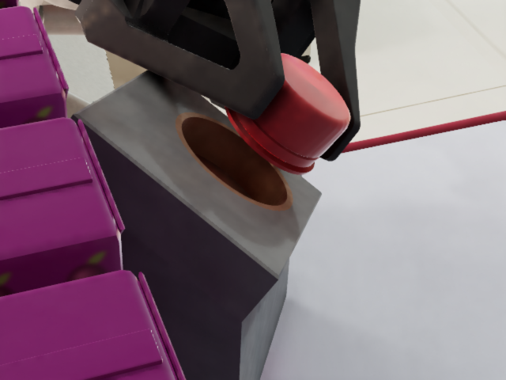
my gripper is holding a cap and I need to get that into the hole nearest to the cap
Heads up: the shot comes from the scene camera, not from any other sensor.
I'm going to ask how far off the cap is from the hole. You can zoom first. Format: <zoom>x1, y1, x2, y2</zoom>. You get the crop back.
<zoom>80, 60, 340, 320</zoom>
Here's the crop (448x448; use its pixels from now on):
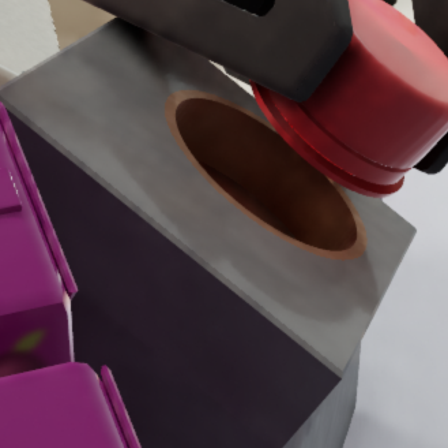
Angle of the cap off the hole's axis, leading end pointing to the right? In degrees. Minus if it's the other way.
-3
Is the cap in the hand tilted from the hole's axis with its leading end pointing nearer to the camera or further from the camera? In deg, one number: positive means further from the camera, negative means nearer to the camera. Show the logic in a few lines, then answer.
If it were straight, the cap would be seen about 72° from end-on
It's seen about 68° from end-on
Its rear end leans 72 - 68 = 4° nearer to the camera, so its leading end points further from the camera
So: 4
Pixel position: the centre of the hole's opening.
(267, 172)
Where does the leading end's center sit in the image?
(323, 129)
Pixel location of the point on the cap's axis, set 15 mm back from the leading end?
(379, 67)
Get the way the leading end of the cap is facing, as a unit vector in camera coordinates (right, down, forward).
[-0.62, 0.66, 0.42]
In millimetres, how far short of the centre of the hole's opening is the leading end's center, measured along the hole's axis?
12.6 mm
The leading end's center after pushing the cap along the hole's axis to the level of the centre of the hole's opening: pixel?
(280, 183)
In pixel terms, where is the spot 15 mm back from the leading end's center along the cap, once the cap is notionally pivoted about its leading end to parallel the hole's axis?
(377, 62)
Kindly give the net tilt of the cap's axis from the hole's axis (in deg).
5
